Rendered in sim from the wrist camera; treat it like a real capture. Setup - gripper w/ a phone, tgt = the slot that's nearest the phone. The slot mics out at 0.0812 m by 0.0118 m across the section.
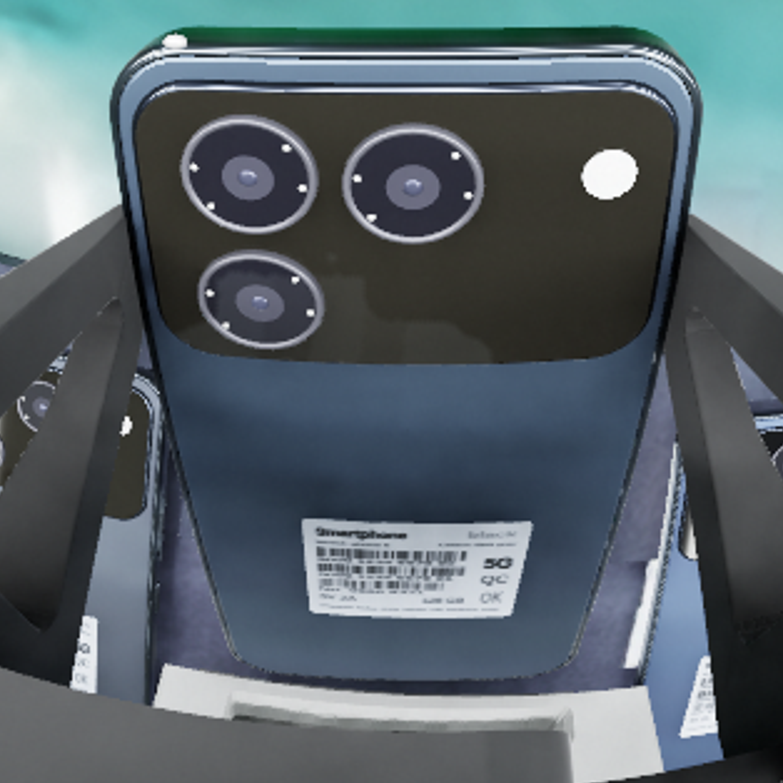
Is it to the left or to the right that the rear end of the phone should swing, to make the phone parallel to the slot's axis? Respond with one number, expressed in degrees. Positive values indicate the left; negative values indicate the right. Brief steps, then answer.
Leading end at x=405, y=668
50 mm back along its center line: x=404, y=568
If it were straight, that would be at x=435, y=573
The difference has a component of 31.1 px to the left
At about 5.18 px/mm, that's 31.1 / 5.18 = 6.0 mm
Its rear end leans asin(6.0 / 50) = 7° that way, so its leading end points to the right
So: -7
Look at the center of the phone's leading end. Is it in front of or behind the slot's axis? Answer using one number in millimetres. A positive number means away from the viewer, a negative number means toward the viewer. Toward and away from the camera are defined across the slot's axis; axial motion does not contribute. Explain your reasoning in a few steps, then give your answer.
Leading end at x=405, y=668, slot at x=401, y=727
Gap along the axis ≈ 7.3 mm
Pushed straight in, it lands at x=401, y=679
Its miss has a component of 47.2 px away from the viewer
Scale that way ≈ 3.42 px/mm
Offset = 47.2 / 3.42 = 13.8 mm
So: 13.8
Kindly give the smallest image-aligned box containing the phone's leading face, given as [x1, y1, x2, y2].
[268, 649, 545, 682]
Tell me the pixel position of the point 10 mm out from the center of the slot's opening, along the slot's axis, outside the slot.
x=407, y=715
